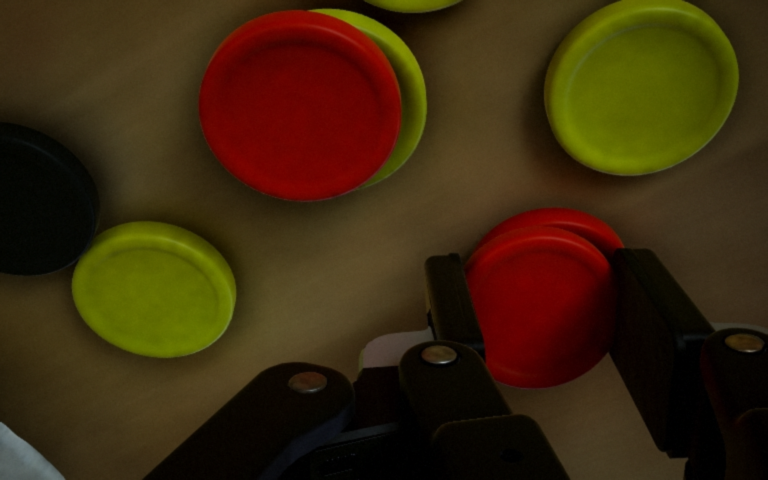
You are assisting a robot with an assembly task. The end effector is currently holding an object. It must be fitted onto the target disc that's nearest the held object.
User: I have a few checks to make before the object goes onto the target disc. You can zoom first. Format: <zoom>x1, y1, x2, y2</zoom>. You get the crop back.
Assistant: <zoom>400, 160, 720, 480</zoom>
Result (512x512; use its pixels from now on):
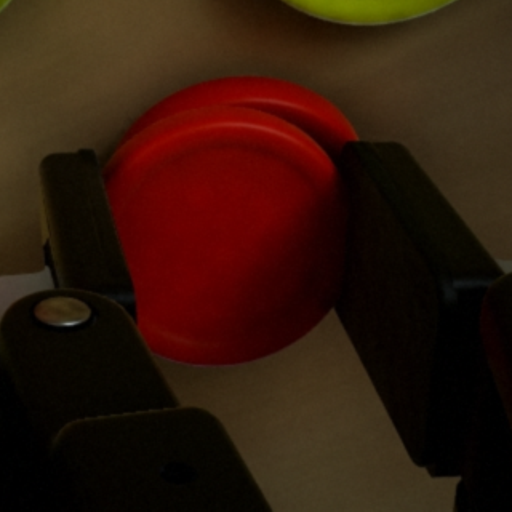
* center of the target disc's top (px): (239, 206)
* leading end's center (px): (213, 229)
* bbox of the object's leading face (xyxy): [81, 103, 346, 347]
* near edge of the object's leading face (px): (184, 108)
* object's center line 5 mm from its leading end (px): (221, 246)
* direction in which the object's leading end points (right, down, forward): [-0.01, -0.34, 0.94]
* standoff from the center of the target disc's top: 0.4 cm
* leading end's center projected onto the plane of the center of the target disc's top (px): (209, 206)
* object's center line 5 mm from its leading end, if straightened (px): (219, 257)
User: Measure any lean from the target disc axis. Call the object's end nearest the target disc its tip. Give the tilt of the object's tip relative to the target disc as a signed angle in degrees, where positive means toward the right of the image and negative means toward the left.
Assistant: -5°
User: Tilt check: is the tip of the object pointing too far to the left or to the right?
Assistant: left
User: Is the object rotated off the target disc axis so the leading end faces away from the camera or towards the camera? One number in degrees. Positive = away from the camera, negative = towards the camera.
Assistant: 15
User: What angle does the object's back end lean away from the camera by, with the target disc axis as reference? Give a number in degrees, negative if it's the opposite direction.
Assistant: -15
